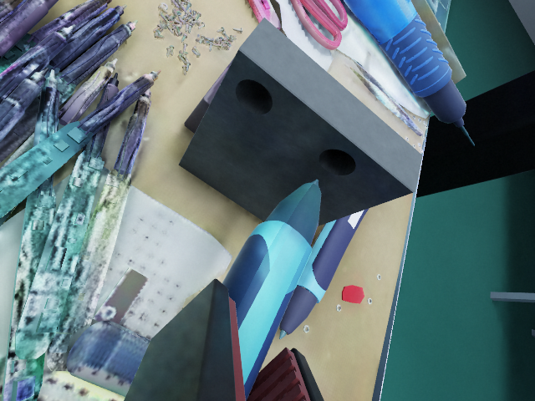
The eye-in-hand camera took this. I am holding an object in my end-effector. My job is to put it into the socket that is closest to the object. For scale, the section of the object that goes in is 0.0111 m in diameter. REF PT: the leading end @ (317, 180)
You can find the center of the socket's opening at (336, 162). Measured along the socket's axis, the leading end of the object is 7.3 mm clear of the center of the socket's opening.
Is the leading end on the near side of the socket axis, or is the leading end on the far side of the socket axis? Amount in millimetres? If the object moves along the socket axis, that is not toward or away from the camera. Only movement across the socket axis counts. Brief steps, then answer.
Leading end at (317, 180), socket at (336, 162)
Gap along the axis ≈ 7.3 mm
Pushed straight in, it lands at (322, 167)
Its miss has a component of 9.0 px to the far side
Scale that way ≈ 1.6 px/mm
Offset = 9.0 / 1.6 = 5.6 mm
So: Far side, 5.6 mm
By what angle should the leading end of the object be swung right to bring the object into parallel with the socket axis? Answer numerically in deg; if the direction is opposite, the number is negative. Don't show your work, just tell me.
-6
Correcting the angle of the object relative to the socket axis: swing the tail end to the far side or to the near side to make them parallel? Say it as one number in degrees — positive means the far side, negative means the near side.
8
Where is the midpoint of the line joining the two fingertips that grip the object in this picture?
(232, 358)
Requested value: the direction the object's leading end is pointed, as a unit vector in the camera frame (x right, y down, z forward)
[0.47, -0.67, 0.57]
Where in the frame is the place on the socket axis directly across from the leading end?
(331, 176)
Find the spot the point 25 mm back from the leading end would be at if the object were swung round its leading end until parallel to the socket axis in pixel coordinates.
(295, 232)
